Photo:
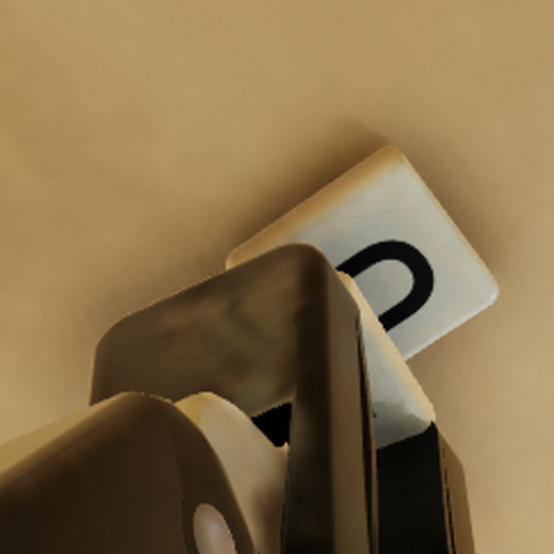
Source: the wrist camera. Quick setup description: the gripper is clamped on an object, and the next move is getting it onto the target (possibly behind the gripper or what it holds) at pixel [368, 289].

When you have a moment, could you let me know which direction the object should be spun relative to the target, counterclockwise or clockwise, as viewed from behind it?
Counterclockwise

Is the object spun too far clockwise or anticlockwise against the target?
clockwise

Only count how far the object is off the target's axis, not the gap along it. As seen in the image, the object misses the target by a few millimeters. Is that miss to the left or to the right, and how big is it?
To the left, 8.6 mm

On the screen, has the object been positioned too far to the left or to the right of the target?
It has been positioned too far to the left.

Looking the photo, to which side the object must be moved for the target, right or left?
Right

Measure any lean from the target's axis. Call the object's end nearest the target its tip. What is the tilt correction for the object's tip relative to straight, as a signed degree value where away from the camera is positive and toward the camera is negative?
+3°

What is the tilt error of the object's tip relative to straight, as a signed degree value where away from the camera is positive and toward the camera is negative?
-3°

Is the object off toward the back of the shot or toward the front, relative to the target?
Toward the back

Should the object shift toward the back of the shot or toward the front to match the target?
Toward the front

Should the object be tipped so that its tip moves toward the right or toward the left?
Its tip should move toward the left.

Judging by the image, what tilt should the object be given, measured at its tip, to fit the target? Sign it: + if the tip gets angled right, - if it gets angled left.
-14°
